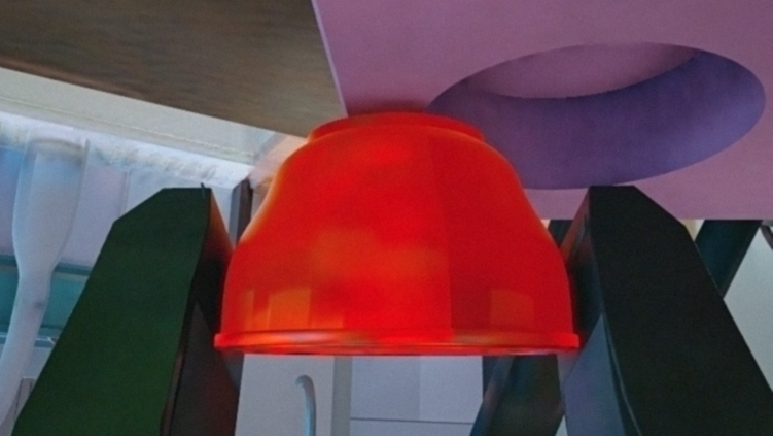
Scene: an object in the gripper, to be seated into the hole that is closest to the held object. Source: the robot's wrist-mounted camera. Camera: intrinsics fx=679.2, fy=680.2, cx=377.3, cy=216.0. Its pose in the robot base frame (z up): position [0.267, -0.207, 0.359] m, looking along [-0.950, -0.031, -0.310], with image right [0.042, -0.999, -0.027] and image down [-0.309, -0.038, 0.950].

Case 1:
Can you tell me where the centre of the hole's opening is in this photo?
(579, 132)
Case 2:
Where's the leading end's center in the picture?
(394, 144)
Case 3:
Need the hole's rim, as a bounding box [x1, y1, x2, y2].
[416, 42, 764, 189]
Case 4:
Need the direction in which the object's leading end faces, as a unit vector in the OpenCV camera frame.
[0.00, -0.98, 0.22]
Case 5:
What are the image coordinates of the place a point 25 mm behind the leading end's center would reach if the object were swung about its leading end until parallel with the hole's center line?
(391, 322)
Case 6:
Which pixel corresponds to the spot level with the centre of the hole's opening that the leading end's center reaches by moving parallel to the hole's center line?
(395, 135)
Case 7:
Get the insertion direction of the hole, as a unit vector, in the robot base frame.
[0.00, 0.00, -1.00]
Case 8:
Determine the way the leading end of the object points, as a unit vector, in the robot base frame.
[0.09, 0.03, -1.00]
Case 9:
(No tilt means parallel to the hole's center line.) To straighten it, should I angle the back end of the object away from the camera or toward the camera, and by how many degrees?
Toward the camera, 6 degrees
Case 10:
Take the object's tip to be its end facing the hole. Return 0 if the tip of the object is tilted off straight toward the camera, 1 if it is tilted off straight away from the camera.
0
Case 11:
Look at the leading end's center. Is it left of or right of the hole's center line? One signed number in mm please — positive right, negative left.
-25.4
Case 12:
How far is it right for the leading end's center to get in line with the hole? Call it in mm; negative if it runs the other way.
25.4
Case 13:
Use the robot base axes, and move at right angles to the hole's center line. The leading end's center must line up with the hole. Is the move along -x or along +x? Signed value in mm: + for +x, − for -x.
3.6
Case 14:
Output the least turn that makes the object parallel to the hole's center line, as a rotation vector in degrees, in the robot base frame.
[-2, 5, 0]
